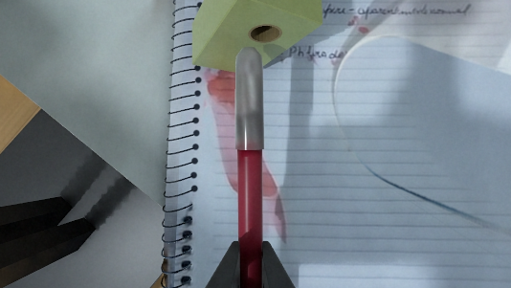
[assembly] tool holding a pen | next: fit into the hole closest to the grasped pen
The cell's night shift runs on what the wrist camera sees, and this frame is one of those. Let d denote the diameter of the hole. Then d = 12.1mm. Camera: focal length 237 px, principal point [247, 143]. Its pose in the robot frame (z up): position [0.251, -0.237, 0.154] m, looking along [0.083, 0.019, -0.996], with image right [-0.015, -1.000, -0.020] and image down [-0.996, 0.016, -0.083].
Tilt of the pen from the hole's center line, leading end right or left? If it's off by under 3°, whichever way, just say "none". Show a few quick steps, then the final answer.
Leading end at [249, 47]
50 mm back along its center line: [250, 171]
If it were straight, that would be at [251, 173]
The difference has a component of 1.6 px left
At about 2.51 px/mm, that's 1.6 / 2.51 = 0.6 mm
Its rear end leans asin(0.6 / 50) = 1° that way, so its leading end points right
Answer: none
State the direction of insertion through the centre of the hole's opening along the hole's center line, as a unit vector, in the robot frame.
[1.00, 0.00, 0.00]
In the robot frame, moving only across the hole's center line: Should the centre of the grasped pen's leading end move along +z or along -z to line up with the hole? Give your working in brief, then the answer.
Move right ≈ 6.7 mm, along [0.00, -1.00, 0.03]
Move to the far side ≈ 3.9 mm, along [0.00, -0.03, -1.00]
z: 6.7 × 0.03 + 3.9 × -1.0 = -3.7 mm
Answer: -z
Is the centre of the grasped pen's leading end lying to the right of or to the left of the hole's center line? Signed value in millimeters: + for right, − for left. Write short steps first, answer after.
Leading end at [249, 47], hole at [265, 34]
Gap along the axis ≈ 7.6 mm
Pushed straight in, it lands at [248, 29]
Its miss has a component of 16.2 px left
Scale that way ≈ 2.44 px/mm
Offset = 16.2 / 2.44 = 6.6 mm
Answer: -6.6
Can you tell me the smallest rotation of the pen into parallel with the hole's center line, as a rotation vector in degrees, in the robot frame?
[0, 8, 0]
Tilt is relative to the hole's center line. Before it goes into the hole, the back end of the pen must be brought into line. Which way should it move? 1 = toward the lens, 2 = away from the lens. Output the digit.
1
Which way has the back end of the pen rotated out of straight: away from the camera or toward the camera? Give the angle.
Away from the camera, 8°
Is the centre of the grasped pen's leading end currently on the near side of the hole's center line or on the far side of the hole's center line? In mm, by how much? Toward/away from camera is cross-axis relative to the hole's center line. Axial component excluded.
near side, 3.9 mm
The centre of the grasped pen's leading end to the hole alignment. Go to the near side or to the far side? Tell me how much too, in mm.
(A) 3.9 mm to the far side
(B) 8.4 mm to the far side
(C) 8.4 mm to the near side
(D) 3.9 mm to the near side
A
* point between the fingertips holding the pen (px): [250, 252]
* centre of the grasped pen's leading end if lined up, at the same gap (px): [265, 51]
